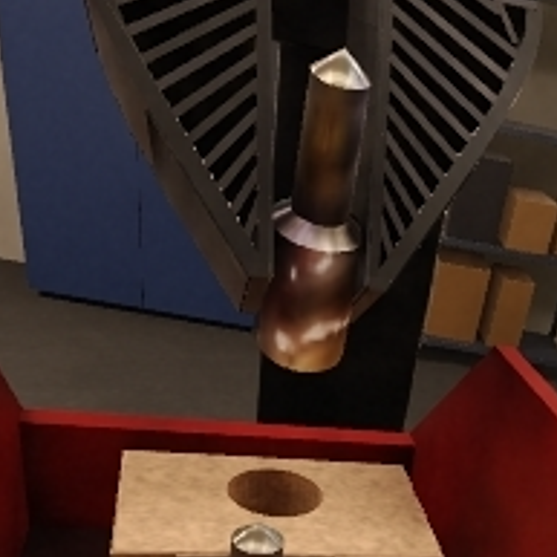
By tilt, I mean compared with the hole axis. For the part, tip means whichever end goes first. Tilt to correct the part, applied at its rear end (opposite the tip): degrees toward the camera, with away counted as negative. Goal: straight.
-16°

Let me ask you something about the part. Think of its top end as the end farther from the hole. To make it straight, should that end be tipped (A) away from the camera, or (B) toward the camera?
A

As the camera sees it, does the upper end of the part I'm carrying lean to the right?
Yes

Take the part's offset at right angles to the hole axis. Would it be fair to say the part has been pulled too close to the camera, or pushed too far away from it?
pushed

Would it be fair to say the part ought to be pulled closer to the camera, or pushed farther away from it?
pulled

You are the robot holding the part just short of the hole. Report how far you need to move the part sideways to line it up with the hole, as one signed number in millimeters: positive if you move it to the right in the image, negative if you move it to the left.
-2 mm
